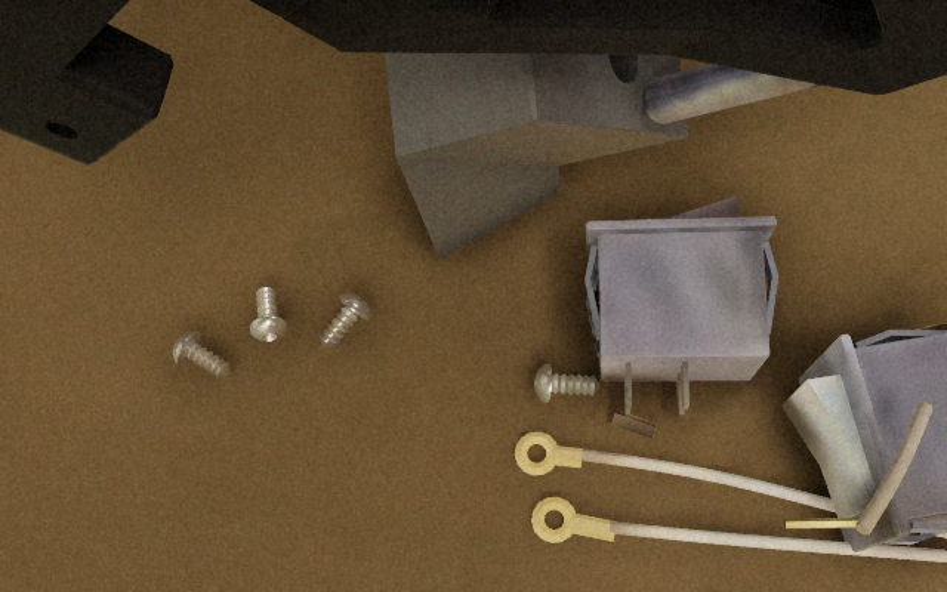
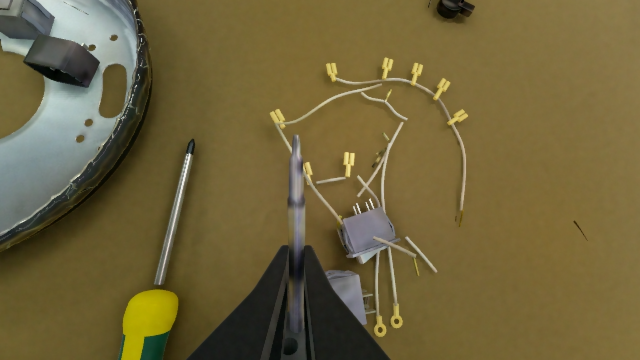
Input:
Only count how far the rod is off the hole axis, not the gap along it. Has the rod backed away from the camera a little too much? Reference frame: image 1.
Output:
Yes
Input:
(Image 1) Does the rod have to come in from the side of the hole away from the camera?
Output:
Yes
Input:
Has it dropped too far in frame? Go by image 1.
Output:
Yes
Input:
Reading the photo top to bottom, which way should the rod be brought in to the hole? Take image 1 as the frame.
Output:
Toward the top
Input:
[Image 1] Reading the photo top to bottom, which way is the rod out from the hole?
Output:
Toward the bottom
